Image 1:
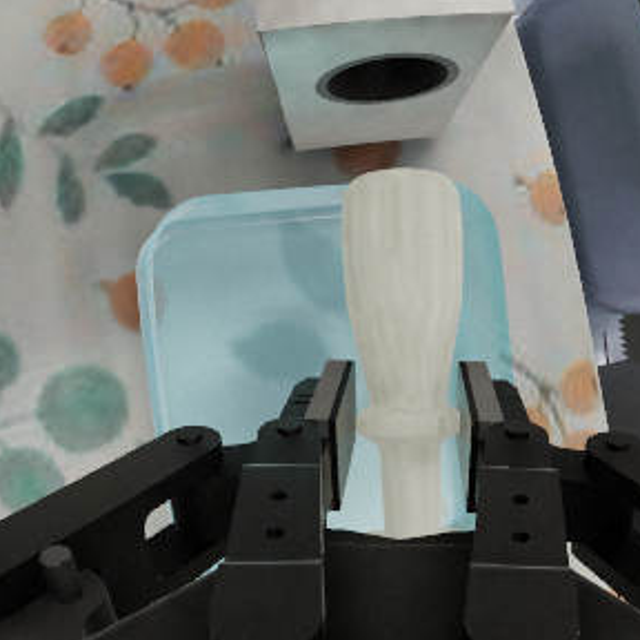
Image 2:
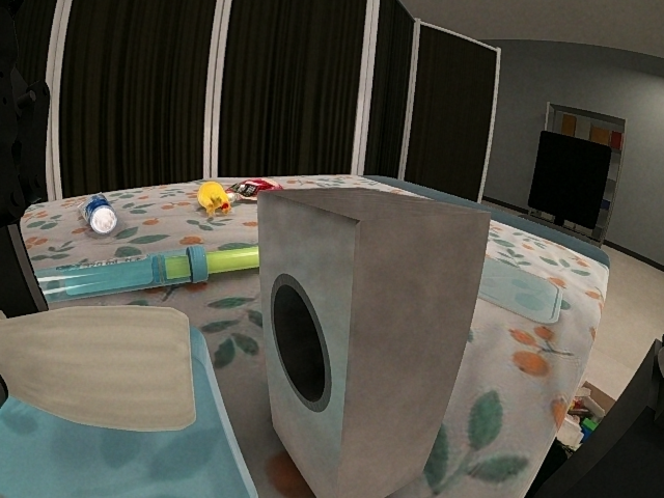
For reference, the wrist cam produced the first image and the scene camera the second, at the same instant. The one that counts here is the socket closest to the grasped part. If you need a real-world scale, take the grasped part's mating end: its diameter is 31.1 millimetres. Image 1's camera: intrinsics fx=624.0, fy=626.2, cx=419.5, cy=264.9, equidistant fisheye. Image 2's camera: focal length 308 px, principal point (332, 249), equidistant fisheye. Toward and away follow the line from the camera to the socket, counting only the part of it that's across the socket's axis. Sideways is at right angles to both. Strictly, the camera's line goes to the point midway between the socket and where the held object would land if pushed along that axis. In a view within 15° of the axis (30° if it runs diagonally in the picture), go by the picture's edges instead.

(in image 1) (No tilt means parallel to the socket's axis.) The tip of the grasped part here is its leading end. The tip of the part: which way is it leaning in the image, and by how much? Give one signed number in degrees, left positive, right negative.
-5°

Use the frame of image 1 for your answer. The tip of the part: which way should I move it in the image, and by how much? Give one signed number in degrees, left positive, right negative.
5°

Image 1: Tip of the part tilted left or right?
Right

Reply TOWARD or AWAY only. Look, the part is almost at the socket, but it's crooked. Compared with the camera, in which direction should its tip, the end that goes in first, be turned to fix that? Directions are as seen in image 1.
TOWARD

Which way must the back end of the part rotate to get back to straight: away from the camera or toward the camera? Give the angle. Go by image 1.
Away from the camera, 8°

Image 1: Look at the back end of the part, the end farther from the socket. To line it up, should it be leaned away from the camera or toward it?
Away
